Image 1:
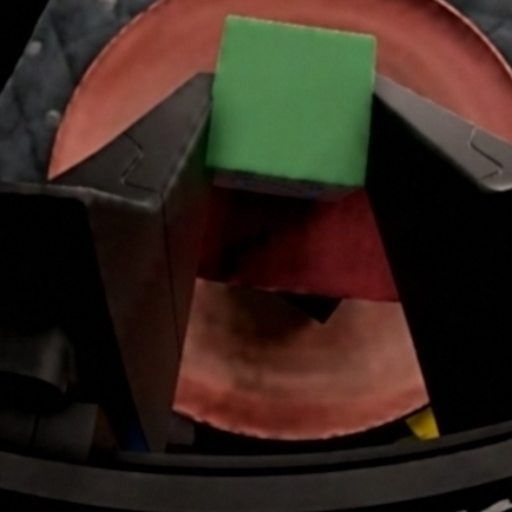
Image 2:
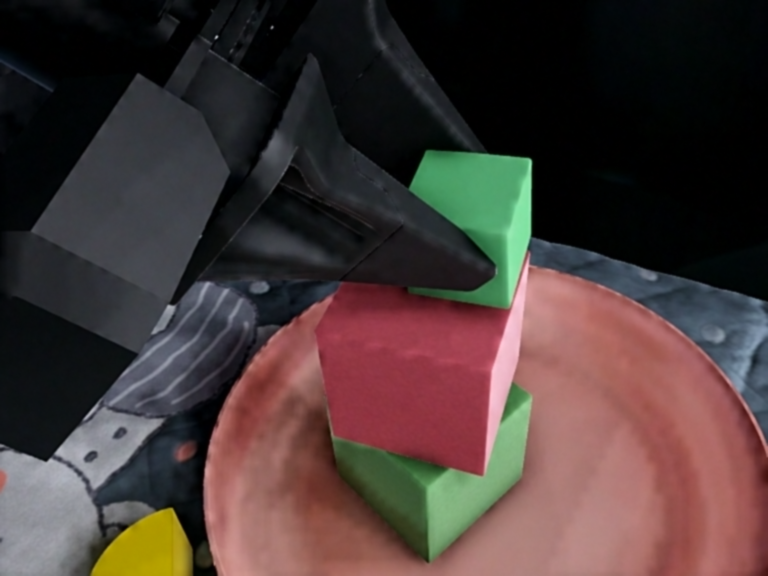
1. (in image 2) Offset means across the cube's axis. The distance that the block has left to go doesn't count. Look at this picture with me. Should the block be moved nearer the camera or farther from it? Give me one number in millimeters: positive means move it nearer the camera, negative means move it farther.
+4.6 mm

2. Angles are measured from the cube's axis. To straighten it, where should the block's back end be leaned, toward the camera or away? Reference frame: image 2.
It should be leaned away from the camera.

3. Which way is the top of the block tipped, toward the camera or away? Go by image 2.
toward

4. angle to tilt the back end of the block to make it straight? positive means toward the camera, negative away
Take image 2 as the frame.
-6°

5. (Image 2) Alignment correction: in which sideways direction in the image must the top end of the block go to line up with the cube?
Right

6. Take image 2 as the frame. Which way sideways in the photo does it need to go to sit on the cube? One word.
left

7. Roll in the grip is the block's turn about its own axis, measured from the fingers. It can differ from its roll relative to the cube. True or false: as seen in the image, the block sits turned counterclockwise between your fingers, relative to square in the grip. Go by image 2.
False
